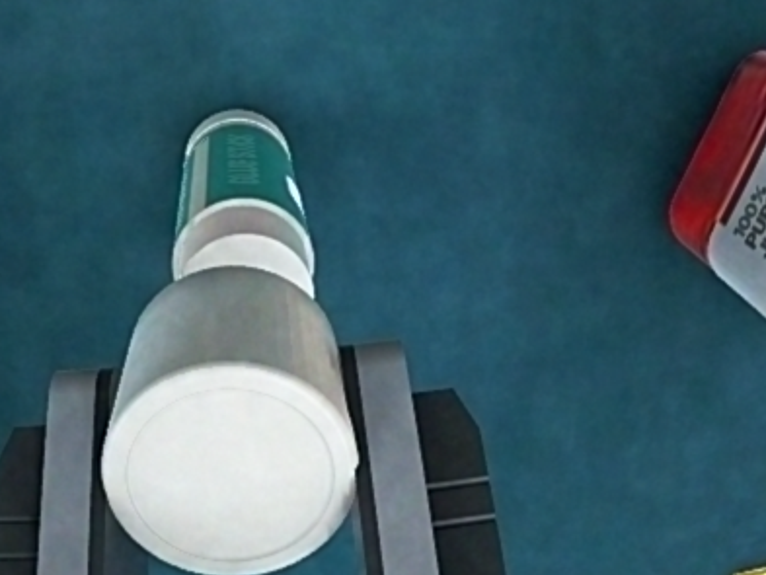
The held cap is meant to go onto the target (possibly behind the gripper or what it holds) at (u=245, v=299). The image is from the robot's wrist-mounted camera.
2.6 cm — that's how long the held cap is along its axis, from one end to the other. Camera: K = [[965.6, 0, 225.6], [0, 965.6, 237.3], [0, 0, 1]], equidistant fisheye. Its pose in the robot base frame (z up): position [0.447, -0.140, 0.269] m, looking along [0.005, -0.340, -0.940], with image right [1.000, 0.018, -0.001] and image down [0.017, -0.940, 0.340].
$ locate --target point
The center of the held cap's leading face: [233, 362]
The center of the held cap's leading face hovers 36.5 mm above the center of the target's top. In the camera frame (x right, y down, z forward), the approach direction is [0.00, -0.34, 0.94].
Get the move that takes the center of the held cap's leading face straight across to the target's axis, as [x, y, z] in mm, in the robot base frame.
[2.2, -7.6, 0.0]
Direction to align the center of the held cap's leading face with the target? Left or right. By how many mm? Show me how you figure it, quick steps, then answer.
Leading end at [233, 362], target at [245, 299]
Gap along the axis ≈ 36.5 mm
Pushed straight on, it lands at [232, 254]
Its miss has a component of 11.7 px left
Scale that way ≈ 6.37 px/mm
Offset = 11.7 / 6.37 = 1.8 mm
Answer: Right, 1.8 mm
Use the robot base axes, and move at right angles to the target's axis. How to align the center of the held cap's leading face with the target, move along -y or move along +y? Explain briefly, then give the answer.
Move right ≈ 1.8 mm, along [1.00, 0.05, 0.00]
Move to the far side ≈ 7.7 mm, along [0.05, -1.00, 0.00]
y: 1.8 × 0.05 + 7.7 × -1.0 = -7.6 mm
Answer: -y
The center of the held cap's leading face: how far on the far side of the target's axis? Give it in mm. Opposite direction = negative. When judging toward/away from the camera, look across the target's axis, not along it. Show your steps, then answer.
Leading end at [233, 362], target at [245, 299]
Gap along the axis ≈ 36.5 mm
Pushed straight on, it lands at [232, 254]
Its miss has a component of 45.3 px to the near side
Scale that way ≈ 5.9 px/mm
Offset = 45.3 / 5.9 = 7.7 mm
Answer: -7.7
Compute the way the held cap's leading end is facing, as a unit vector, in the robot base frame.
[0.02, -0.02, -1.00]
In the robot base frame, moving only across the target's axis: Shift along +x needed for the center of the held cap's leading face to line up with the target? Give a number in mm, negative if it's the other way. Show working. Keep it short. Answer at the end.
Move right ≈ 1.8 mm, along [1.00, 0.05, 0.00]
Move to the far side ≈ 7.7 mm, along [0.05, -1.00, 0.00]
x: 1.8 × 1.0 + 7.7 × 0.05 = 2.2 mm
Answer: 2.2
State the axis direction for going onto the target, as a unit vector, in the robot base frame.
[0.00, 0.00, -1.00]
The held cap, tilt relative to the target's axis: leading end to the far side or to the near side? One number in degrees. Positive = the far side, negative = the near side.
1
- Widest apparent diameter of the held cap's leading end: 208 px
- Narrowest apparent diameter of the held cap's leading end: 185 px
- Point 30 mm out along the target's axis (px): [249, 390]
